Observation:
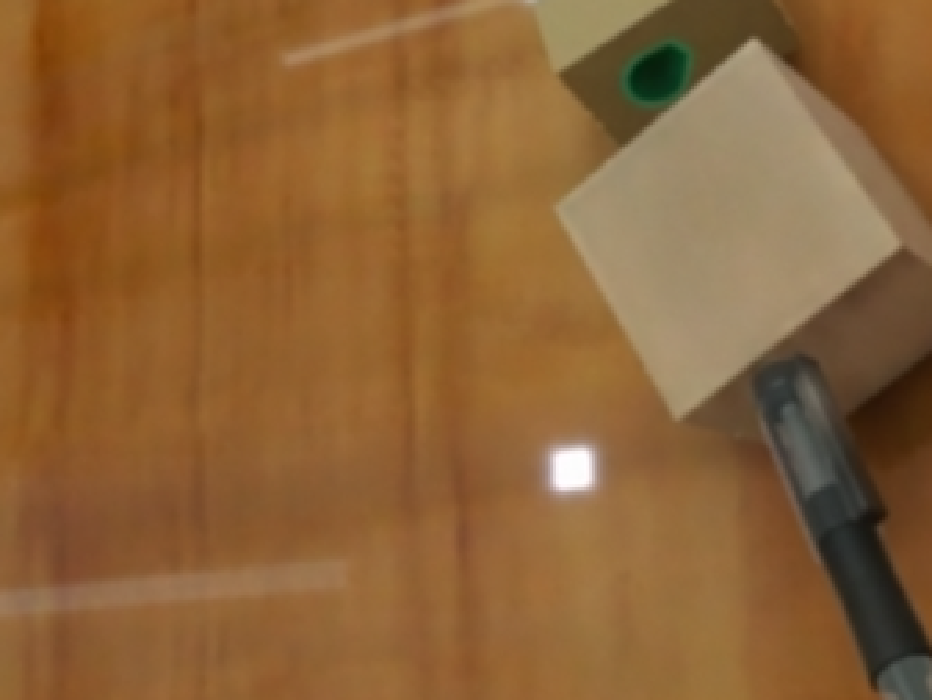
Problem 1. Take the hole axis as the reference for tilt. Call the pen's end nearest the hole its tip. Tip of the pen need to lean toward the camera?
Yes
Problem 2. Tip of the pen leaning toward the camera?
No
